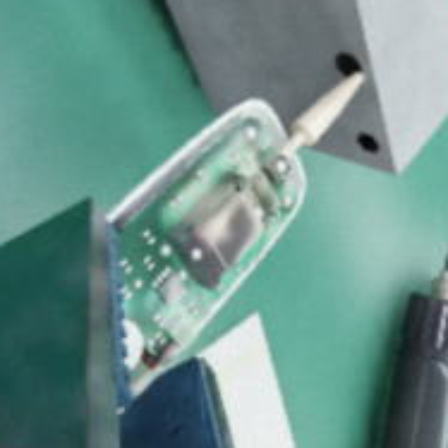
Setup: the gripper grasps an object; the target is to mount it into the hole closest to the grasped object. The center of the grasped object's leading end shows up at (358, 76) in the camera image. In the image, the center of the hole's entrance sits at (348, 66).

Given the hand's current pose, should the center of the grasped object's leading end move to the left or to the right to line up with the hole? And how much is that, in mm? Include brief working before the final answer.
Leading end at (358, 76), hole at (348, 66)
Gap along the axis ≈ 1.5 mm
Pushed straight in, it lands at (361, 73)
Its miss has a component of 14.4 px to the right
Scale that way ≈ 3.9 px/mm
Offset = 14.4 / 3.9 = 3.7 mm
=> left, 3.7 mm

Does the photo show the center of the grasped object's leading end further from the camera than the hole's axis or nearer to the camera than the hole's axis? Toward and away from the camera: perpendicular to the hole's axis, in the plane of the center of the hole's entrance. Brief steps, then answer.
Leading end at (358, 76), hole at (348, 66)
Gap along the axis ≈ 1.5 mm
Pushed straight in, it lands at (361, 73)
Its miss has a component of 4.1 px nearer to the camera
Scale that way ≈ 2.54 px/mm
Offset = 4.1 / 2.54 = 1.6 mm
=> nearer
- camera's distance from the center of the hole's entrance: 16.2 cm
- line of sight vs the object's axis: 50 degrees
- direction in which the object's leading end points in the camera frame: [0.66, -0.61, 0.44]
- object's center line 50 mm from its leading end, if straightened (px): (233, 206)
